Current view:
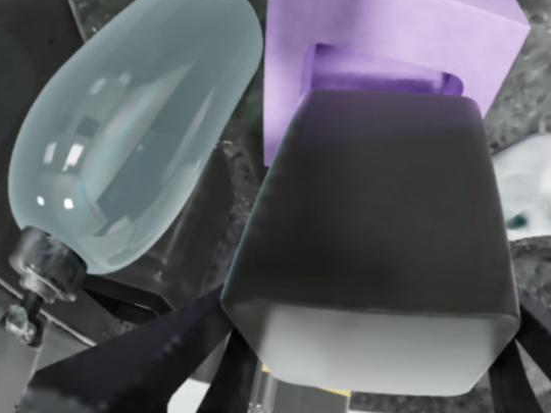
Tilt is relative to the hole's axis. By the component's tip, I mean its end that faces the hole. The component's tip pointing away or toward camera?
away
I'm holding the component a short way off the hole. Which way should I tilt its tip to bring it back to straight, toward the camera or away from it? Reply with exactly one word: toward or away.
toward
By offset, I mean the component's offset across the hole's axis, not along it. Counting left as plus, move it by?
9.3 mm
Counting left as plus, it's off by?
-9.3 mm
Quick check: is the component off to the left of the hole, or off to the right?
It's off to the right.
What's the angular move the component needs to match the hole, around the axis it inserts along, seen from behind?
13 degrees clockwise
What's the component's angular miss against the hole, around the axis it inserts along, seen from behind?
13 degrees counterclockwise
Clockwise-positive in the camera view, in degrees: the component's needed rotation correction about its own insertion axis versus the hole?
13°
